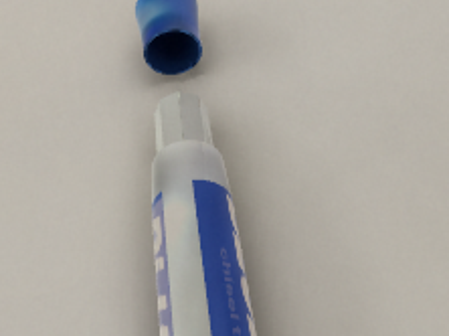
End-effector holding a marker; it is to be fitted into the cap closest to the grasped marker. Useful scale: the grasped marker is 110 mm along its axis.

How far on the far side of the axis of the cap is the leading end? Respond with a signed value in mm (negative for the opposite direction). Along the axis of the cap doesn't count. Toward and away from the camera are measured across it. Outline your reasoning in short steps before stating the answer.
Leading end at (180, 111), cap at (172, 52)
Gap along the axis ≈ 19.8 mm
Pushed straight in, it lands at (173, 64)
Its miss has a component of 11.5 px away from the camera
Scale that way ≈ 2.87 px/mm
Offset = 11.5 / 2.87 = 4.0 mm
Answer: 4.0

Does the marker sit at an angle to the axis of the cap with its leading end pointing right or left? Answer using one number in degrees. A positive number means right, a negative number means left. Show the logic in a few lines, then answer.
Leading end at (180, 111)
50 mm back along its center line: (201, 286)
If it were straight, that would be at (206, 290)
The difference has a component of 4.4 px left
At about 5.27 px/mm, that's 4.4 / 5.27 = 0.8 mm
Its tail end leans asin(0.8 / 50) = 1° that way, so its leading end points right
Answer: 1

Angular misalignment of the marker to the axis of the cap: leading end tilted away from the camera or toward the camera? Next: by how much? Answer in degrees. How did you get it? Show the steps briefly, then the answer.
Leading end at (180, 111)
50 mm back along its center line: (201, 286)
If it were straight, that would be at (206, 290)
The difference has a component of 4.5 px toward the camera
At about 2.39 px/mm, that's 4.5 / 2.39 = 1.9 mm
Its tail end leans asin(1.9 / 50) = 2° that way, so its leading end points away from the camera
Answer: 2° away
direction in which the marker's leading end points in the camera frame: [-0.10, -0.88, 0.47]
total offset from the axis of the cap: 4.0 mm
